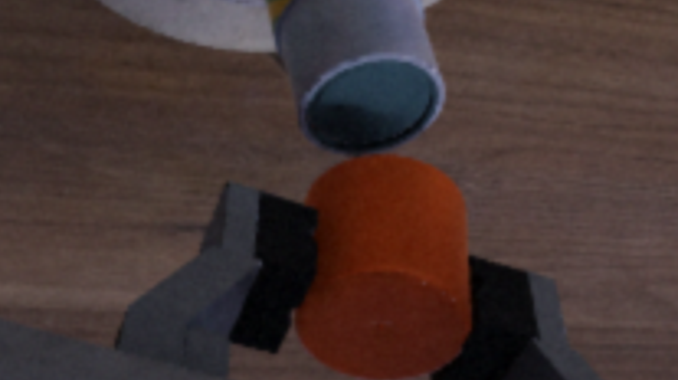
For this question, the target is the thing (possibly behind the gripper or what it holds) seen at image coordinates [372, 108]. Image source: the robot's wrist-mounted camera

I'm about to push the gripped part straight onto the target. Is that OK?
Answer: No. Tilt the gripped part's back end 12 degrees to the right and 10 degrees away from the viewer, pivoting on its leading end. Shift the gripped part 2.7 mm to the right and 11.2 mm toward the viewer. Then guide it straight on.

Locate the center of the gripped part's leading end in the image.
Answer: (384, 213)

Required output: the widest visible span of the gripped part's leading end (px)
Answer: 163 px

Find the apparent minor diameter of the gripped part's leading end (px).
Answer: 114 px

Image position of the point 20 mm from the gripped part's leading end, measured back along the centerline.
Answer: (382, 308)

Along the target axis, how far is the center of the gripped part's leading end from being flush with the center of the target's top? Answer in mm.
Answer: 12.8 mm

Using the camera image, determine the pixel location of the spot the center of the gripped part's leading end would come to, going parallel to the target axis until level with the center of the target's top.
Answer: (368, 154)

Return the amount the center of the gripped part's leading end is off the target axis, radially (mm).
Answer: 11.6 mm
